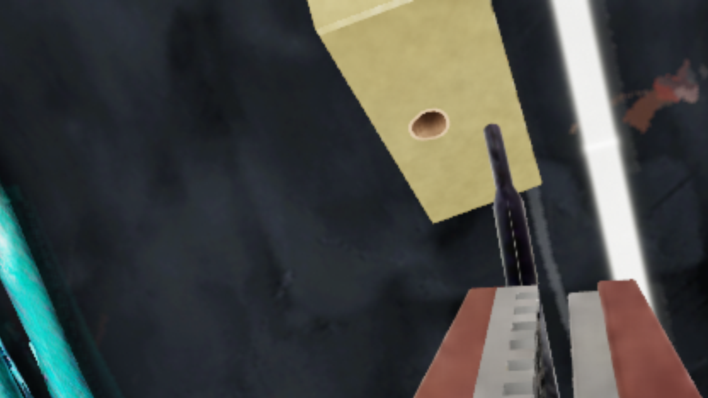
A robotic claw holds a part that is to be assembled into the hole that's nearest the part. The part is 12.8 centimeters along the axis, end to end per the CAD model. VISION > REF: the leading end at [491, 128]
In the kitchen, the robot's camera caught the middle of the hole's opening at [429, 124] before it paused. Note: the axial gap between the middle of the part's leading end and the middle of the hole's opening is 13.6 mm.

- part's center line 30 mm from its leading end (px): [544, 366]
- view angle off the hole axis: 50.9°
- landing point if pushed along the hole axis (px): [461, 43]
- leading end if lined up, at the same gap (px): [455, 203]
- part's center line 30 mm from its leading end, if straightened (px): [570, 350]
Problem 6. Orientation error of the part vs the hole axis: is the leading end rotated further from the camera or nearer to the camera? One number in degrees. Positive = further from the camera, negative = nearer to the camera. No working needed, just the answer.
-6.1
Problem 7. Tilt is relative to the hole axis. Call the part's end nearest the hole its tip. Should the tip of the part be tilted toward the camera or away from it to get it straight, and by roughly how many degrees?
Away from the camera, 6.1°
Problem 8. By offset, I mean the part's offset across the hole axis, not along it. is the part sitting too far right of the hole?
yes
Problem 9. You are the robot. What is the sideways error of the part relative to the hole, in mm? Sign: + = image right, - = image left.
+7.4 mm
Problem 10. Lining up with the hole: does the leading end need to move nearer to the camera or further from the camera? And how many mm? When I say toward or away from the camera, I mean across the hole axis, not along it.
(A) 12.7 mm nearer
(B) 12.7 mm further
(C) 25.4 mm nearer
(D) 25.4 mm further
B
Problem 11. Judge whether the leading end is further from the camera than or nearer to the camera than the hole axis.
nearer
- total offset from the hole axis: 14.7 mm
